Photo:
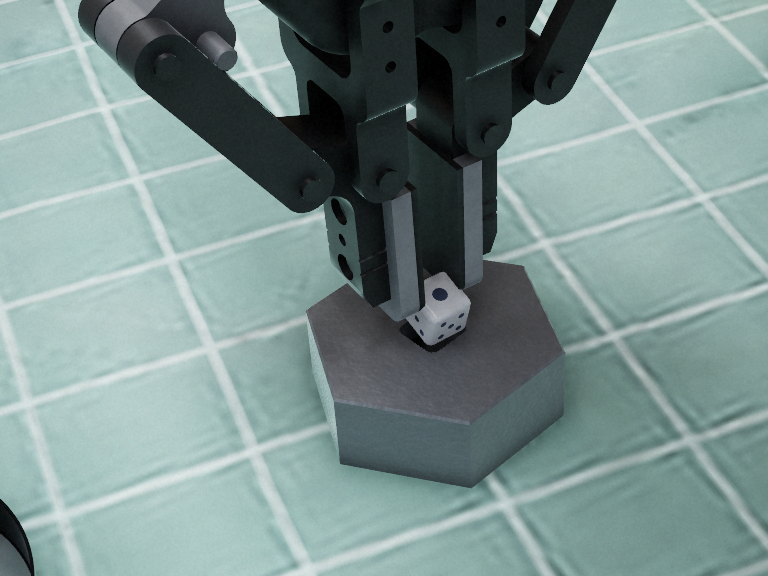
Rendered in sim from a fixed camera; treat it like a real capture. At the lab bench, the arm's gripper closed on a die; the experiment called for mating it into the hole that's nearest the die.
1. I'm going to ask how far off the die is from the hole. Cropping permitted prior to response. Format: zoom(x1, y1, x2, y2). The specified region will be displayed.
zoom(360, 220, 500, 360)
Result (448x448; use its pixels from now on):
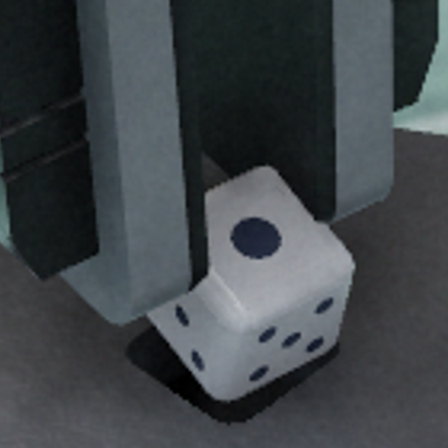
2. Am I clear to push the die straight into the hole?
Not yet. Tilt the die's rear end 8° left and 13° farther from the camera, pivoting on its leading end. Turn it 10° counterclockwise, as seen from its rear end. Then guide it straight in.
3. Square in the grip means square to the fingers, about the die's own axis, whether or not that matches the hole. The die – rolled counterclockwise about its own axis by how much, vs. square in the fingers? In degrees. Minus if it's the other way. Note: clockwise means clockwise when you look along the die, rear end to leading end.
1
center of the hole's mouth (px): (232, 349)
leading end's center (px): (236, 327)
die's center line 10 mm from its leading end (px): (253, 249)
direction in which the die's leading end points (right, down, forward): [-0.10, 0.58, 0.81]
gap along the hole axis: 2.1 mm
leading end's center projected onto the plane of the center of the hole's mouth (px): (237, 348)
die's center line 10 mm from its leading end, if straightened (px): (232, 226)
